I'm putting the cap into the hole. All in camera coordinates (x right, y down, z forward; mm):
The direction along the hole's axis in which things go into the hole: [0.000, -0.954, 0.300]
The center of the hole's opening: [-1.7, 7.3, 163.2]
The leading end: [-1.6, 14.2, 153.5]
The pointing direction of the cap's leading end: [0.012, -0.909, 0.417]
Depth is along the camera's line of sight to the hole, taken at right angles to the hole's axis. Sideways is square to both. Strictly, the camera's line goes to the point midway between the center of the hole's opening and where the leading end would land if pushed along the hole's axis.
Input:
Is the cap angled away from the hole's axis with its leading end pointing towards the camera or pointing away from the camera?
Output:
away
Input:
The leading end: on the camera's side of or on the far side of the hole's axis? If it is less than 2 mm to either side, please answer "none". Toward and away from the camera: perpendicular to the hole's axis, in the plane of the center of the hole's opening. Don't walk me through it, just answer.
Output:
camera's side
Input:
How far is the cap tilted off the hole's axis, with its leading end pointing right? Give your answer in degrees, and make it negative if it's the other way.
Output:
1
